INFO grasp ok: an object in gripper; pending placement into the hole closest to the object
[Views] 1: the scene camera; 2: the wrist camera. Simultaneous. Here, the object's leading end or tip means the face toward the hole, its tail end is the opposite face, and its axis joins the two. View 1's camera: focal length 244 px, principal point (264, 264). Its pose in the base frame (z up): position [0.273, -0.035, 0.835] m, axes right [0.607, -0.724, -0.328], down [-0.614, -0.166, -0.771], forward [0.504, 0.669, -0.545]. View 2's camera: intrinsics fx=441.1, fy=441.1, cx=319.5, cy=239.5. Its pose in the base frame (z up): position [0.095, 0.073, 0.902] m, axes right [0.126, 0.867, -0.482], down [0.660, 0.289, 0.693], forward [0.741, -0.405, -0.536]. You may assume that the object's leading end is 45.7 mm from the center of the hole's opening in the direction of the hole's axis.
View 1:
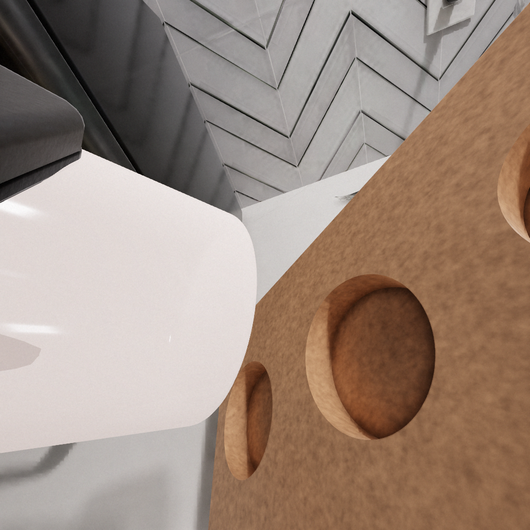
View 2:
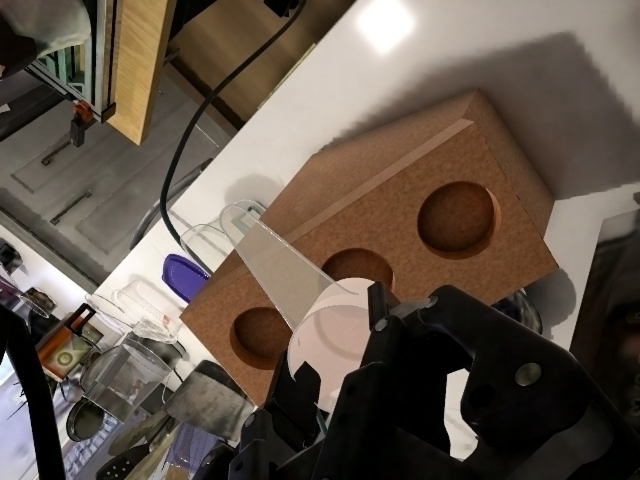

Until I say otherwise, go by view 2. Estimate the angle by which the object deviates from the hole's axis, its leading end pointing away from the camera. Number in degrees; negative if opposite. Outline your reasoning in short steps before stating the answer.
Leading end at (357, 318)
30 mm back along its center line: (350, 343)
If it were straight, that would be at (358, 352)
The difference has a component of 8.4 px nearer to the camera
At about 1.97 px/mm, that's 8.4 / 1.97 = 4.3 mm
Its tail end leans asin(4.3 / 30) = 8° that way, so its leading end points further from the camera
Final answer: 8
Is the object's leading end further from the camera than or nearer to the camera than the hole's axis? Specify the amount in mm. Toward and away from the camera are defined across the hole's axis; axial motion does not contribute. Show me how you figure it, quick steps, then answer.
View 2: leading end at (357, 318), hole at (356, 284)
View 1: leading end at (210, 310), hole at (353, 346)
Let g be the gap along the axis, d the offset away from view 2's camera, and s the offset to the right in view 2
s ≈ -0.3 mm
In view 2 it looks 17.1 mm out along the axis: 0.42 g + 0.91 d = 17.1
In view 1 it looks 31.1 mm out along the axis: 0.69 g + 0.1 d + 0.72 s = 31.1
Solving: g = 45.7 mm, d = -2.3 mm
Final answer: 2.3 mm nearer
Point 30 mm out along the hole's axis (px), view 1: (270, 319)
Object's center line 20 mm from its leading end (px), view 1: (110, 294)
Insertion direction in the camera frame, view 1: [0.86, 0.36, 0.38]
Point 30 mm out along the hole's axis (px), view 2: (357, 307)
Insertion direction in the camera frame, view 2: [0.06, -0.33, 0.94]
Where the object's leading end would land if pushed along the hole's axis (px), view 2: (355, 280)
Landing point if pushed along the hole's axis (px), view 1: (353, 353)
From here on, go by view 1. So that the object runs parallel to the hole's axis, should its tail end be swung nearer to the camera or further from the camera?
Further
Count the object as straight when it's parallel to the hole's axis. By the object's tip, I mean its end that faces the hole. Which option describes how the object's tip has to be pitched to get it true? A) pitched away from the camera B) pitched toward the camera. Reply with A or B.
B
